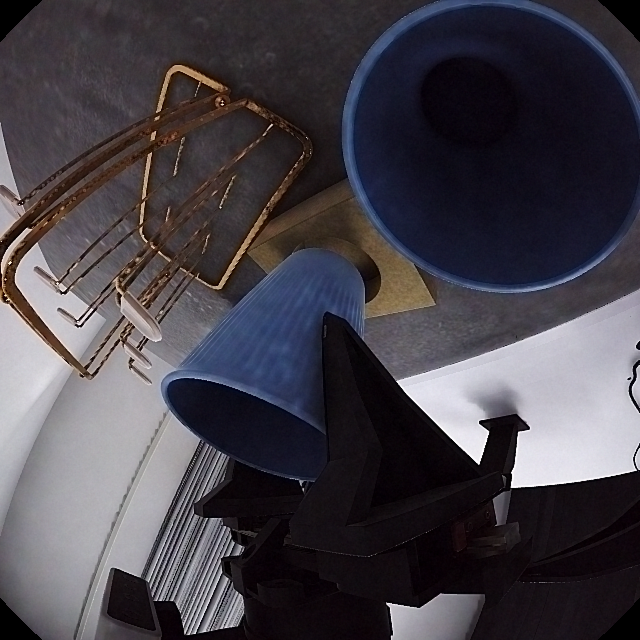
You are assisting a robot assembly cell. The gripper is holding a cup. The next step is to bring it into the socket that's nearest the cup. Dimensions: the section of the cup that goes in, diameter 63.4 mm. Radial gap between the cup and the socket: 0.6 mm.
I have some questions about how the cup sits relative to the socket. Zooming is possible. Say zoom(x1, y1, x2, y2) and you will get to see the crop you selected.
zoom(80, 60, 470, 450)
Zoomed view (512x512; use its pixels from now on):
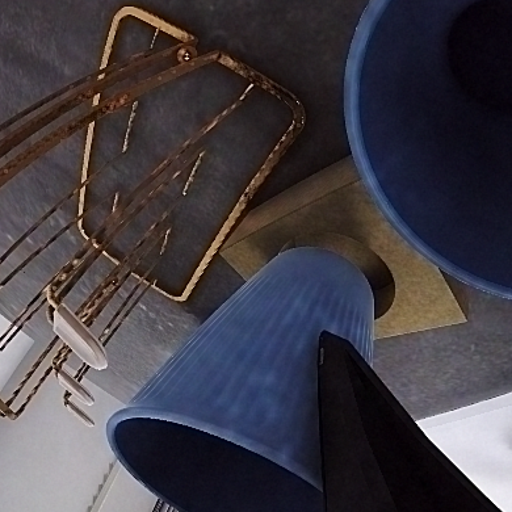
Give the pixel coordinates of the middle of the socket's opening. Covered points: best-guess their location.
(334, 282)
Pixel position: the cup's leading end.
(316, 297)
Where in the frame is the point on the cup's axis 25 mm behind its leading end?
(301, 330)
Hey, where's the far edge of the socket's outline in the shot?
(318, 316)
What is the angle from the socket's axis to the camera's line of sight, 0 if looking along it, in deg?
47
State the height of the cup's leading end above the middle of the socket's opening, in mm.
17.9
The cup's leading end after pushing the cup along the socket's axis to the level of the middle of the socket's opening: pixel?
(327, 273)
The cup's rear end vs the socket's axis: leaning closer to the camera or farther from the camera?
Closer
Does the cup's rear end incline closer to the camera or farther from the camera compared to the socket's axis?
Closer
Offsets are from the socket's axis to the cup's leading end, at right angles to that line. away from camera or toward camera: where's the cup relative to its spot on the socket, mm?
toward camera, 4.3 mm
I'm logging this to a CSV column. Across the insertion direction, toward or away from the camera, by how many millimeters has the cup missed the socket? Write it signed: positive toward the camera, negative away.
4.3
